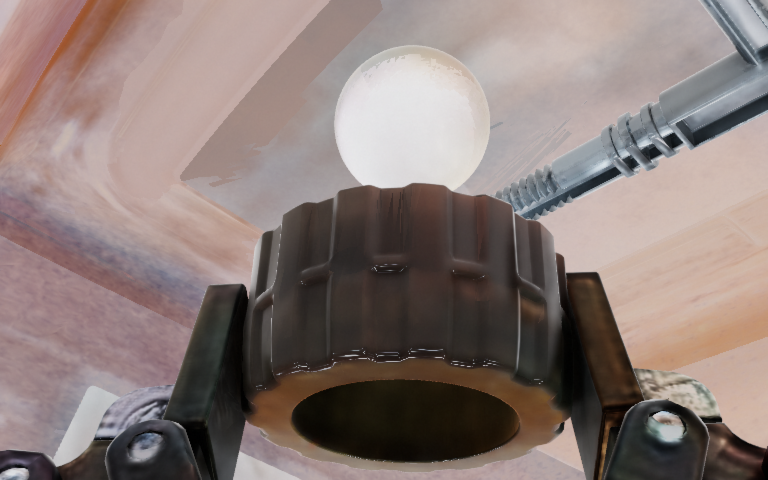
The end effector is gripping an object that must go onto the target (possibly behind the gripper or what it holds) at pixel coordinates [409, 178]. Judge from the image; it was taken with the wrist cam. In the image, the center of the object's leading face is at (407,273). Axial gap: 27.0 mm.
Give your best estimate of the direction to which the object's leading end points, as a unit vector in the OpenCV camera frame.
[0.03, -0.83, 0.55]

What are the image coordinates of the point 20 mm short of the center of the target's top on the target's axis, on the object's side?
(406,247)

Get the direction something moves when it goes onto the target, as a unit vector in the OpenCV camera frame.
[0.06, -0.75, 0.65]

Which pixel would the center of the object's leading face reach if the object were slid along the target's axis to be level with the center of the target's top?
(412,177)

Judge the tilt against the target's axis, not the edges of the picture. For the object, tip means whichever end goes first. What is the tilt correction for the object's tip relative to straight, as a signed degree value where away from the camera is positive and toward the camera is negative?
+7.4°

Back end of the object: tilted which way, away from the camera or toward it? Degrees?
Away from the camera, 7.4°

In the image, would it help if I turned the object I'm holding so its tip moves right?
Yes

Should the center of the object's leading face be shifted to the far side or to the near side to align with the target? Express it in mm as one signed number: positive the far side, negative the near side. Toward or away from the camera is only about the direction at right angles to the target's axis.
0
